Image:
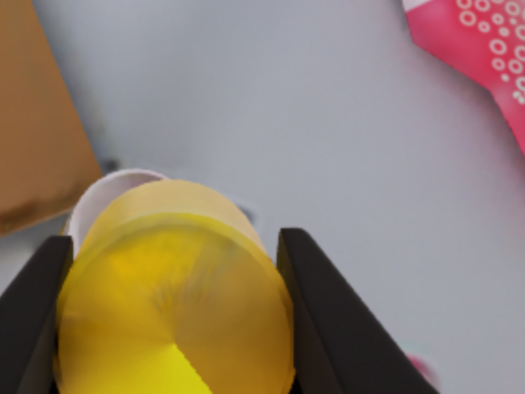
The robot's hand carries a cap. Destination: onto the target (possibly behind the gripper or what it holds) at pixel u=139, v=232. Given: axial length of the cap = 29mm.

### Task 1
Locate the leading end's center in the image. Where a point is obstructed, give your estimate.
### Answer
[171, 277]

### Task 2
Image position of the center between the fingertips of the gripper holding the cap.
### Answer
[173, 272]

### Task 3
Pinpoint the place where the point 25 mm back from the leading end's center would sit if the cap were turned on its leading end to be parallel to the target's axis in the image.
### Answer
[200, 246]

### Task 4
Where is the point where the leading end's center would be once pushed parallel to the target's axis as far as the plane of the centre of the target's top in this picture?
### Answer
[165, 284]

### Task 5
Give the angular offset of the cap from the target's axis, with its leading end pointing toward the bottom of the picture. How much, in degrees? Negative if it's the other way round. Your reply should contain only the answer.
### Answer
-19.9

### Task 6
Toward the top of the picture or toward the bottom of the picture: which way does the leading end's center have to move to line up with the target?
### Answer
up

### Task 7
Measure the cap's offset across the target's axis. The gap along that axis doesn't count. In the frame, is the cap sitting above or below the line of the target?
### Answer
Below

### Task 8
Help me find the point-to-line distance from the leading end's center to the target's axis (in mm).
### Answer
8.0 mm
